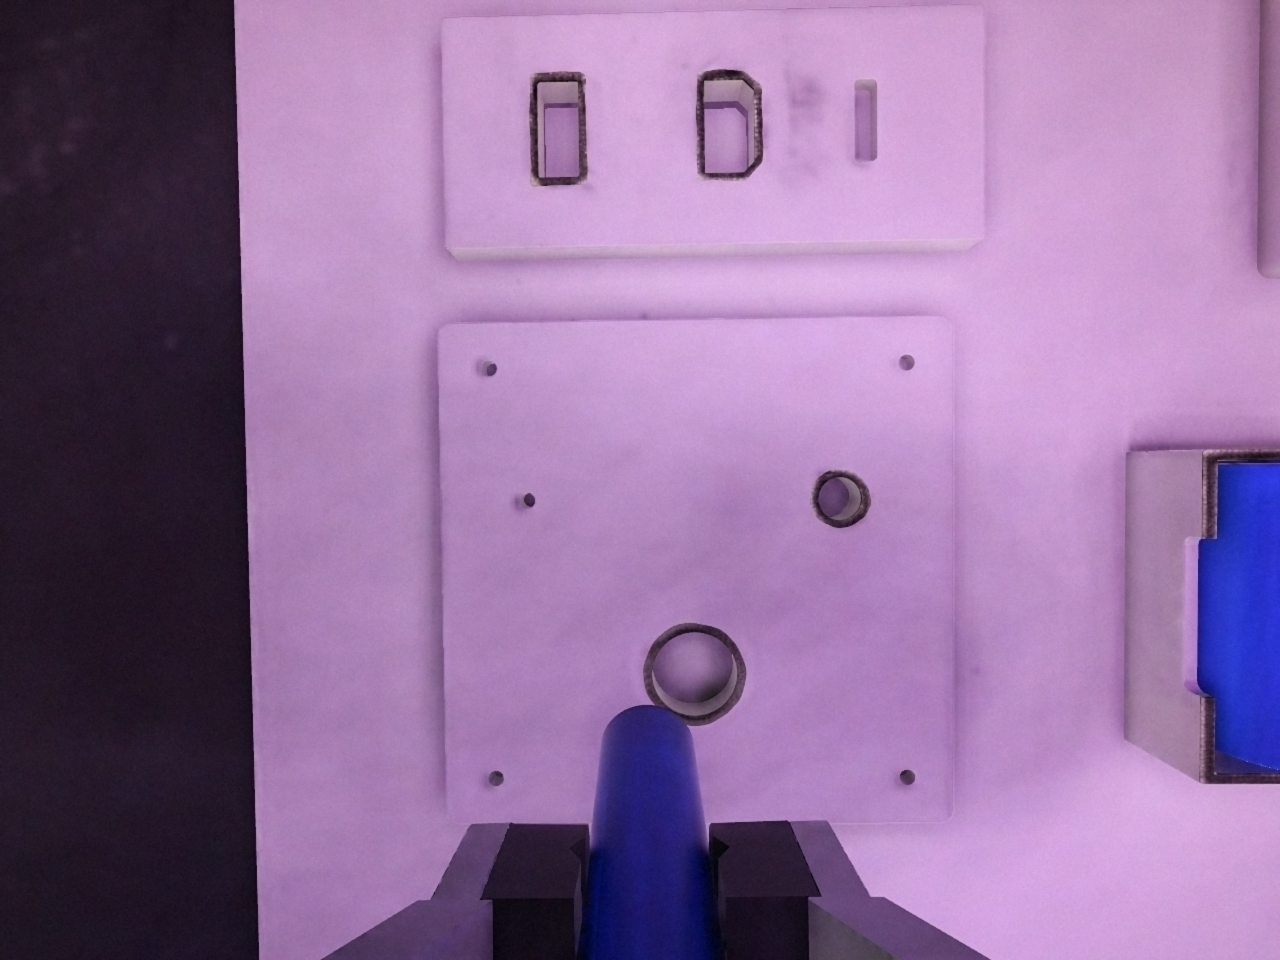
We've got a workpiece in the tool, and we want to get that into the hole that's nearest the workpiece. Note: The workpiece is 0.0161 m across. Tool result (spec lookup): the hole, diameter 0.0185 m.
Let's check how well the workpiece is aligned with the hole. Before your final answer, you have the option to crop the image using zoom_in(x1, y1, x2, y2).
zoom_in(380, 470, 870, 960)
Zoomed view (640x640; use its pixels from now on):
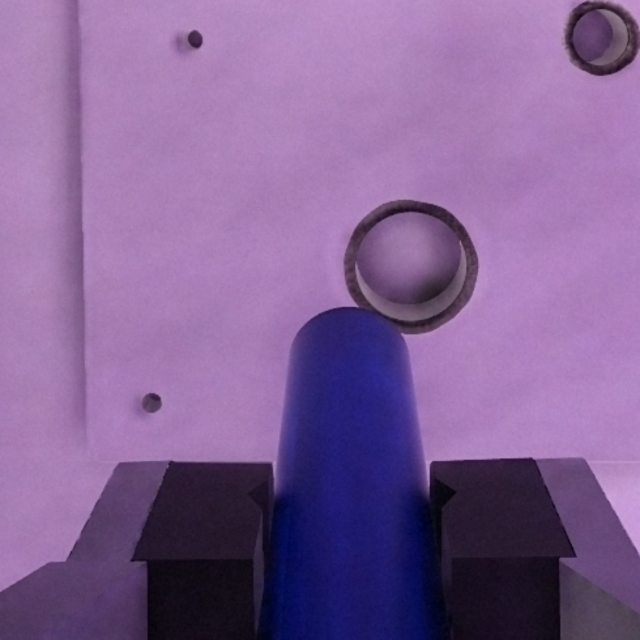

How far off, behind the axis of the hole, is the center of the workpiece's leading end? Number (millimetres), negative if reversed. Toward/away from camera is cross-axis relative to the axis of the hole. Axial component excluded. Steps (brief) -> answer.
Leading end at x=349, y=361, hole at x=411, y=267
Gap along the axis ≈ 29.5 mm
Pushed straight in, it lands at x=350, y=282
Its miss has a component of 10.1 px away from the viewer
Scale that way ≈ 5.94 px/mm
Offset = 10.1 / 5.94 = 1.7 mm
=> 1.7

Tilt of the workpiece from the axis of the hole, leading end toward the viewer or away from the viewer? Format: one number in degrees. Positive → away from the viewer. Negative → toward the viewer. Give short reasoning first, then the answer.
If it were straight, the workpiece would be seen about 24° from end-on
It's seen about 31° from end-on
Its tail end leans 31 - 24 = 7° away from the viewer, so its leading end points toward the viewer
=> -7

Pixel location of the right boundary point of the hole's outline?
x=467, y=262

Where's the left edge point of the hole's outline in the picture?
x=355, y=272

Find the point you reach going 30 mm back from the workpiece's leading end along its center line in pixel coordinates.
x=351, y=539

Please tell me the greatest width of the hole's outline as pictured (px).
112 px

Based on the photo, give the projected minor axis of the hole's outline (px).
109 px

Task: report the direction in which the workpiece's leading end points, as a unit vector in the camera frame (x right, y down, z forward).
[0.01, -0.15, 0.99]
